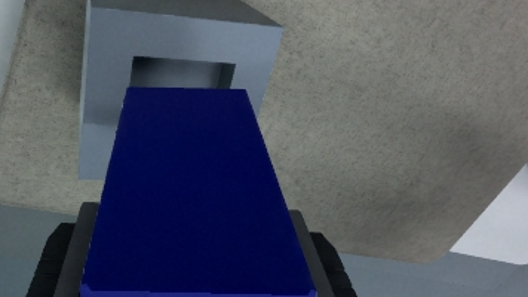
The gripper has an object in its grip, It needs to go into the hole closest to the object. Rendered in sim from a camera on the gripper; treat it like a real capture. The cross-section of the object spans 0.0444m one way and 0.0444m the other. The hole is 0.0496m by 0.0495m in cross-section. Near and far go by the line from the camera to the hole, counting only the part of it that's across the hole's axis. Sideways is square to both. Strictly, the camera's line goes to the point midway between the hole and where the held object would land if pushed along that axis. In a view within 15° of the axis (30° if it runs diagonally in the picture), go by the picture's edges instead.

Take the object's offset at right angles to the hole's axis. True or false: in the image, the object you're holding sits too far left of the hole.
True
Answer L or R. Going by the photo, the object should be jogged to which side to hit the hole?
R
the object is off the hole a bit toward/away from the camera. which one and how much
toward, 7.4 mm
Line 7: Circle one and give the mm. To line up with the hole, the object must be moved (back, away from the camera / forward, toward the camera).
Back, away from the camera, 7.4 mm
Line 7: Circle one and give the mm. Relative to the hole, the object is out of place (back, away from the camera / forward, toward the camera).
Forward, toward the camera, 7.4 mm
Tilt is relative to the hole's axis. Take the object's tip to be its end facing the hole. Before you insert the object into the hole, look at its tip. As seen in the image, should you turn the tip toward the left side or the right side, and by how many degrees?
The left side, 12 degrees
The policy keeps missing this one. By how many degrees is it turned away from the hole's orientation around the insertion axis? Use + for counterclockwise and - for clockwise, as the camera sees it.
9°
